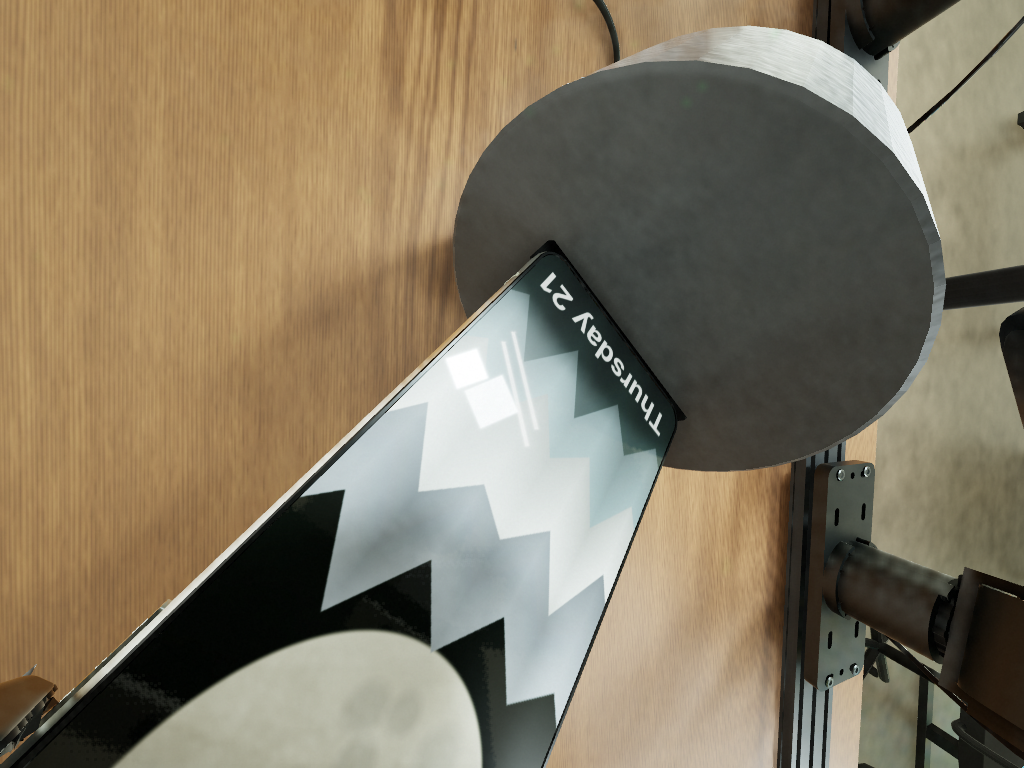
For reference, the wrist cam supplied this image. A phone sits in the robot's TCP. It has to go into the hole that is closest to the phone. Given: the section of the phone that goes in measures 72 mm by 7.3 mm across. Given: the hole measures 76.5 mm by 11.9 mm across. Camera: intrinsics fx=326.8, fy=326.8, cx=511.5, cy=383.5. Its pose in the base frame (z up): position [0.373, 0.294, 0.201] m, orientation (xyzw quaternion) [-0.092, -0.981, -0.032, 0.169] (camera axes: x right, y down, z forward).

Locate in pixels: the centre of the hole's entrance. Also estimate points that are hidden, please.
[611, 342]
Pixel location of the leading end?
[615, 339]
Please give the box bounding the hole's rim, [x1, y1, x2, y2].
[528, 237, 688, 423]
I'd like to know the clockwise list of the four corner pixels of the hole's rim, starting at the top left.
[528, 258], [551, 237], [688, 419], [657, 423]
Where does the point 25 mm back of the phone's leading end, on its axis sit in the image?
[581, 393]
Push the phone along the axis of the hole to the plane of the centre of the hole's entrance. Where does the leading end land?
[618, 334]
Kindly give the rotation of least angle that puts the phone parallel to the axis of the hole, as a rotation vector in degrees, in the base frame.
[1, -1, 0]
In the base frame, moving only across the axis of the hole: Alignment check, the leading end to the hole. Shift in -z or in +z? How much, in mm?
3.8 mm -z
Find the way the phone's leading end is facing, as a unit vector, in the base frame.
[-0.79, -0.52, -0.31]
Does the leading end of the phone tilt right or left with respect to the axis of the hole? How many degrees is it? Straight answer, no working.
0.1° right
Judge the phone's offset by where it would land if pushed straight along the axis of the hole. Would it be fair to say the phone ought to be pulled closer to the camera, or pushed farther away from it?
pushed
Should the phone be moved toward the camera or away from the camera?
away from the camera
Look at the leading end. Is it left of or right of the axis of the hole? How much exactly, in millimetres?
0.5 mm right
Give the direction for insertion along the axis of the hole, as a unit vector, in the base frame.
[-0.79, -0.52, -0.32]
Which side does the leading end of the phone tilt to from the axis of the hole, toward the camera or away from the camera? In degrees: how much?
0.8° toward
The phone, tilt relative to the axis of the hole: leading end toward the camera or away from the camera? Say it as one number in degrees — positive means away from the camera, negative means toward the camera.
-0.8
